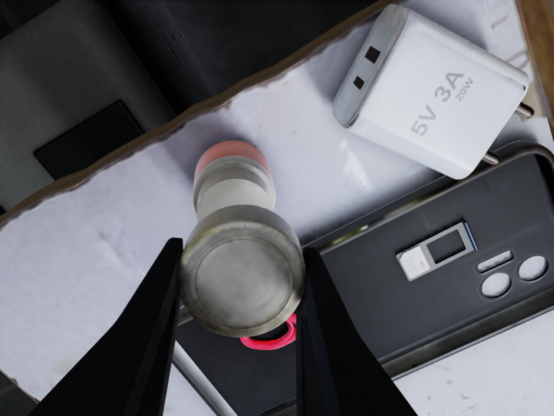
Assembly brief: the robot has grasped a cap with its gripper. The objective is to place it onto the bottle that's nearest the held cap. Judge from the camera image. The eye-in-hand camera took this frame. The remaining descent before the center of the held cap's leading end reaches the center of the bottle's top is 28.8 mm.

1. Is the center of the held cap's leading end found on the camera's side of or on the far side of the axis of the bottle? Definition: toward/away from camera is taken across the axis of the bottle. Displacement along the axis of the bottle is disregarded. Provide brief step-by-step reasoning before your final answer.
Leading end at (242, 261), bottle at (235, 214)
Gap along the axis ≈ 28.8 mm
Pushed straight on, it lands at (239, 212)
Its miss has a component of 2.6 px towards the camera
Scale that way ≈ 2.84 px/mm
Offset = 2.6 / 2.84 = 0.9 mm
Answer: Camera's side

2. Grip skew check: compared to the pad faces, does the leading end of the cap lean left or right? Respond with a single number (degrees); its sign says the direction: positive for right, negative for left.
0

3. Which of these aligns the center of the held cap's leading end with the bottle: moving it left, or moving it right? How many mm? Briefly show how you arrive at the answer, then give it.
Leading end at (242, 261), bottle at (235, 214)
Gap along the axis ≈ 28.8 mm
Pushed straight on, it lands at (239, 212)
Its miss has a component of 4.6 px right
Scale that way ≈ 3.19 px/mm
Offset = 4.6 / 3.19 = 1.4 mm
Answer: 1.4 mm left

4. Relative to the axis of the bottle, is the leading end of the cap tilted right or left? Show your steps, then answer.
Leading end at (242, 261)
10 mm back along its center line: (241, 279)
If it were straight, that would be at (244, 283)
The difference has a component of 2.2 px left
At about 4.08 px/mm, that's 2.2 / 4.08 = 0.5 mm
Its rear end leans asin(0.5 / 10) = 3° that way, so its leading end points right
Answer: Right

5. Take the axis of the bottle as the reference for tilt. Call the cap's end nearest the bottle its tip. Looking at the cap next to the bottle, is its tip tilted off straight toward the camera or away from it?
Its tip is tilted off away from the camera.

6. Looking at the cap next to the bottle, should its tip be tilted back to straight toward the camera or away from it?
Its tip should be tilted back toward the camera.
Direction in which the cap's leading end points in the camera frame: [-0.04, -0.35, 0.94]
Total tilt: 7 degrees
